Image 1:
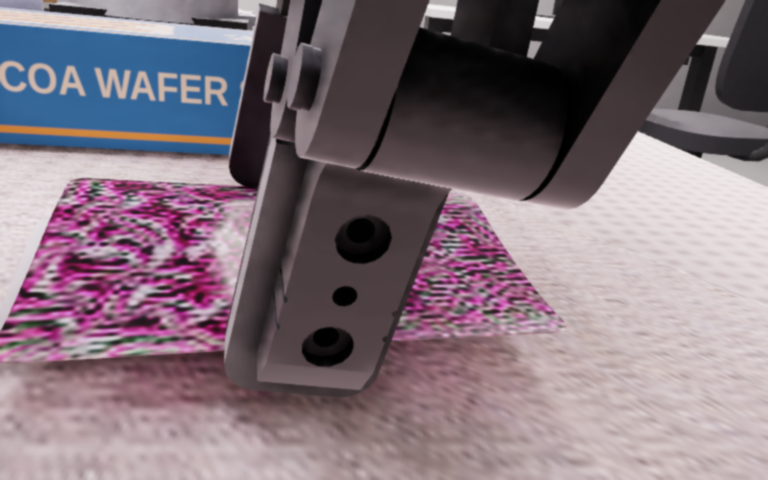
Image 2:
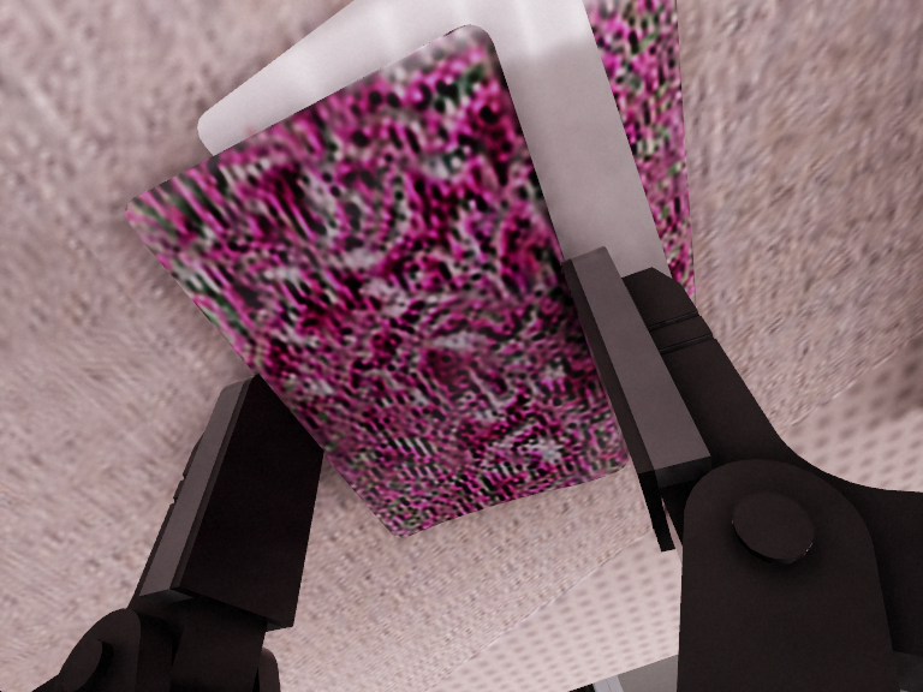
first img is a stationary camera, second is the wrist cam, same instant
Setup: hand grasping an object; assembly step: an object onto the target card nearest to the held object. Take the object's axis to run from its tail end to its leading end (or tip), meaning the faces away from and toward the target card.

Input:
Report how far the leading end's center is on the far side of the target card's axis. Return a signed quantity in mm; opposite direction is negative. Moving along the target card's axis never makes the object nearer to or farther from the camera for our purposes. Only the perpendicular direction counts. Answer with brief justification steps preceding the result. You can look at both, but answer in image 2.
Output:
Image 2: leading end at (428, 359), target card at (497, 260)
Image 1: leading end at (290, 257), target card at (244, 257)
Let g be the gap along the axis, d the offset away from image 2's camera, and s the offset to the right in image 2
s ≈ -17.5 mm
In image 2 it looks 9.0 mm out along the axis: 0.43 g + 0.88 d + 0.21 s = 9.0
In image 1 it looks 0.2 mm out along the axis: 0.92 g - 0.04 d + 0.4 s = 0.2
Solving: g = 8.3 mm, d = 10.4 mm
Final answer: 10.4
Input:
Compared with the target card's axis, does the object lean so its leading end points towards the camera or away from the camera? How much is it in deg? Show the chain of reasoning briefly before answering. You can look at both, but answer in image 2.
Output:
Leading end at (428, 359)
10 mm back along its center line: (426, 396)
If it were straight, that would be at (433, 393)
The difference has a component of 0.1 px away from the camera
At about 4.82 px/mm, that's 0.1 / 4.82 = 0.0 mm
Its tail end leans asin(0.0 / 10) = 0° that way
Final answer: 0°
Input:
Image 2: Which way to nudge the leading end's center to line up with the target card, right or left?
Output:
right
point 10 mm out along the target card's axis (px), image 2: (510, 283)
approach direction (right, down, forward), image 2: [-0.15, -0.53, 0.83]
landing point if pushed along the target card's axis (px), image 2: (424, 336)
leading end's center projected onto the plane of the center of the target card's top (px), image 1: (288, 296)
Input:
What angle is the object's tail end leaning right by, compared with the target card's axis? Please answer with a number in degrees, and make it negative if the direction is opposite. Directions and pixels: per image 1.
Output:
0
